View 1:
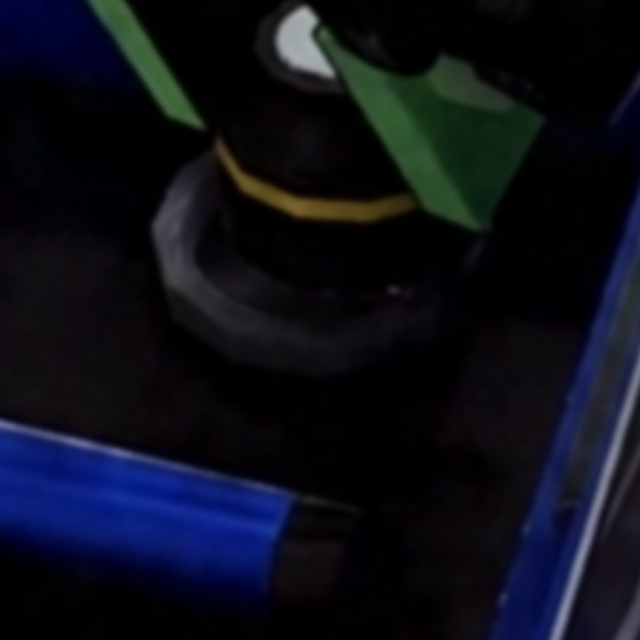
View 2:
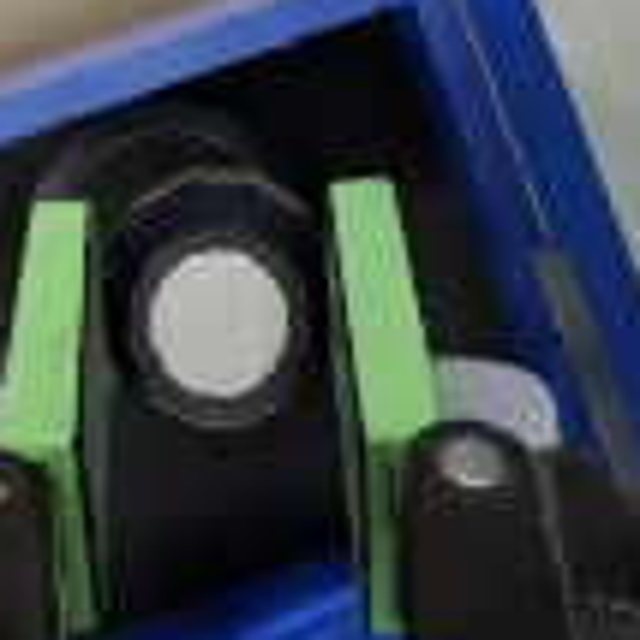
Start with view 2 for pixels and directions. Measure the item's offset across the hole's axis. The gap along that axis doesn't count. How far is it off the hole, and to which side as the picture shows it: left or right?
6.8 mm to the right
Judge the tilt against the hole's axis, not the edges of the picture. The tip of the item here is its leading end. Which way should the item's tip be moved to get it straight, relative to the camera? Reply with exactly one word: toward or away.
toward
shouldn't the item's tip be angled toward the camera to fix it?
yes
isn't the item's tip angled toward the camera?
no
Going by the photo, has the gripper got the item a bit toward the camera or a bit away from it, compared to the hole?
A bit away from the camera, 1.6 mm.
